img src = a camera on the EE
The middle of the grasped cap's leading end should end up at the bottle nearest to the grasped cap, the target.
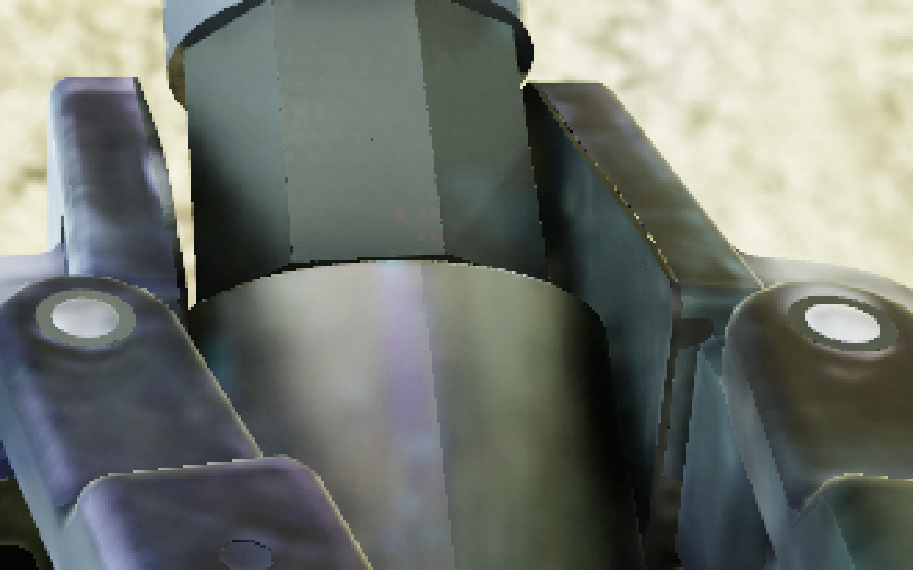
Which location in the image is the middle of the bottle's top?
(372, 324)
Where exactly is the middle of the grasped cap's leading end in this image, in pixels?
(374, 352)
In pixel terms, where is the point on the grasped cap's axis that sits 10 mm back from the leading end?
(388, 489)
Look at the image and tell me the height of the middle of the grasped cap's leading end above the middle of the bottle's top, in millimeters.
3
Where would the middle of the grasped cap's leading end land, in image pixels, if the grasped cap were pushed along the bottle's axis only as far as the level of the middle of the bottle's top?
(369, 308)
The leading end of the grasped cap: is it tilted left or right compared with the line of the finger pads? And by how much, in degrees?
0.6 degrees right
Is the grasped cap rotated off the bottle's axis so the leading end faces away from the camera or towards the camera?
away
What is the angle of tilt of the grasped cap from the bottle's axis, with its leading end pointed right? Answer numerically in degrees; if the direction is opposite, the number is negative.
-0.2
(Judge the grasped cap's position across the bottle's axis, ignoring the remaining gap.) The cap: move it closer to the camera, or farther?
Farther
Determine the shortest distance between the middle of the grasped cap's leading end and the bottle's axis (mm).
3
